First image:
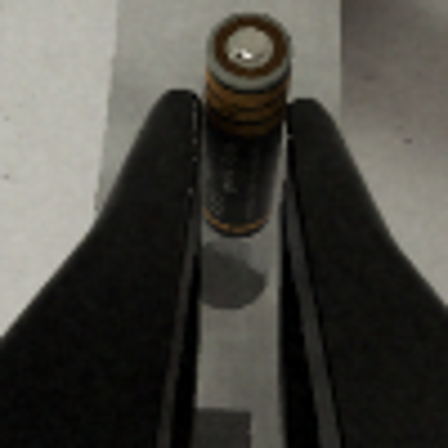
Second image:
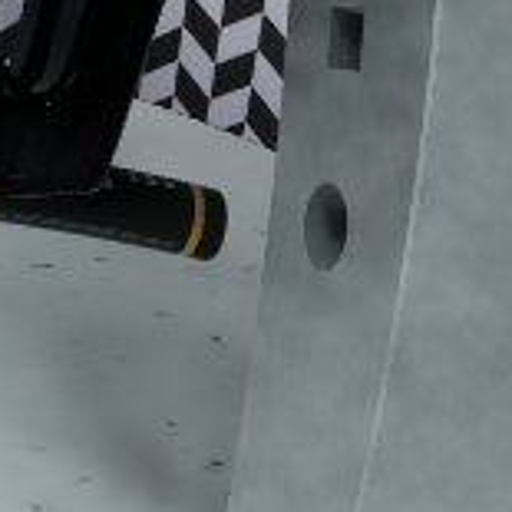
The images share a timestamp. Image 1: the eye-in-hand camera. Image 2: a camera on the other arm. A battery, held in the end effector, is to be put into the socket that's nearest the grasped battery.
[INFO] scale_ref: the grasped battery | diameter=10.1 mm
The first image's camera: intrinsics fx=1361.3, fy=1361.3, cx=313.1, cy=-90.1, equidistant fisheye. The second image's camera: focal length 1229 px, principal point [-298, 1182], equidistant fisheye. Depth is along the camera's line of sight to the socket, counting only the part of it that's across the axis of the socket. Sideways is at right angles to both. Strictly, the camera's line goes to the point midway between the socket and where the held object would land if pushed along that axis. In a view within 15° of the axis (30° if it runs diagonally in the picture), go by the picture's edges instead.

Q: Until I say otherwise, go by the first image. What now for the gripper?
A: Swing the battery's tail end 5° away from the camera, pivoting on its leading end. Move the battery 1 mm left and 3 mm towards the camera. Then guide it straight in.
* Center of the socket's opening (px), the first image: [226, 273]
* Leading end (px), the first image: [236, 210]
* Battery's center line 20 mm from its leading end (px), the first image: [241, 142]
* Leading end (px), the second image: [217, 227]
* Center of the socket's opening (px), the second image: [325, 227]
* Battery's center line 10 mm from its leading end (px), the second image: [141, 210]
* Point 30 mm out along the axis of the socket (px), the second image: [97, 191]
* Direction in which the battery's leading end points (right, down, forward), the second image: [1.00, 0.02, 0.03]
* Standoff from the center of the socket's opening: 14 mm
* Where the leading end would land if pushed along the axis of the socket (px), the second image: [319, 244]
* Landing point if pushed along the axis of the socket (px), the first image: [233, 258]
